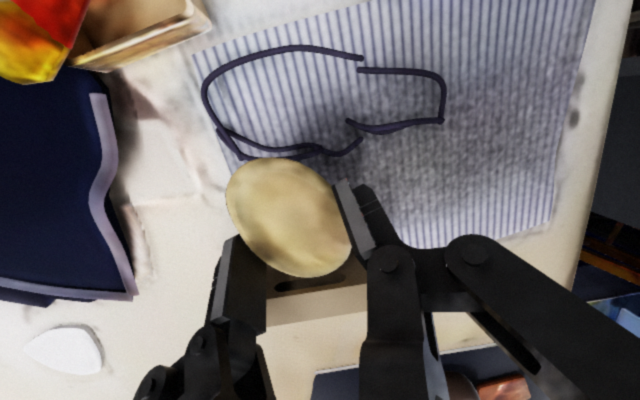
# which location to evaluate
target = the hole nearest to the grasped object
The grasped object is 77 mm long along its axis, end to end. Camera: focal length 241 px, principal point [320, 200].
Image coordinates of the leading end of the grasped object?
[326, 271]
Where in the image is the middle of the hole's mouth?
[310, 282]
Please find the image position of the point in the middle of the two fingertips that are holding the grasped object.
[295, 229]
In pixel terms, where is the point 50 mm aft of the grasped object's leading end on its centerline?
[285, 212]
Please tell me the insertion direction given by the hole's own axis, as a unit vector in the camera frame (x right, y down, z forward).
[0.12, 0.92, 0.37]
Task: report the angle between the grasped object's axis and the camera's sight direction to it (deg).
35.7°
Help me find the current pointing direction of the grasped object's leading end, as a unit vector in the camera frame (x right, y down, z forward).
[0.36, 0.68, 0.63]
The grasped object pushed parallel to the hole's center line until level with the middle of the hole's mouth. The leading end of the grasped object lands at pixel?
[327, 275]
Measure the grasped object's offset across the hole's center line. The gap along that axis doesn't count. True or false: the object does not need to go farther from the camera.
True
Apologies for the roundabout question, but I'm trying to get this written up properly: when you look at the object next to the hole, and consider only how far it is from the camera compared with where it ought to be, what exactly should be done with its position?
Move it closer to the camera
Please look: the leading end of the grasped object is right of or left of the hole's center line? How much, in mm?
Right, 9.8 mm
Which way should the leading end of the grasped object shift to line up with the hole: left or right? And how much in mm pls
Left, 9.8 mm
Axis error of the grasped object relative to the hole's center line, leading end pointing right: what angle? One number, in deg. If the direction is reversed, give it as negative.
16.6
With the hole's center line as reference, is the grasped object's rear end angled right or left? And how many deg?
Left, 16.6°
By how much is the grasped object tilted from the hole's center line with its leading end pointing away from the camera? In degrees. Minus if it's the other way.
18.2
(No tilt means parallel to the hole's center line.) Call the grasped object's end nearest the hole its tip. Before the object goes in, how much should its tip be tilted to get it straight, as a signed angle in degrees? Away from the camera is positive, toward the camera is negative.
-18.2°
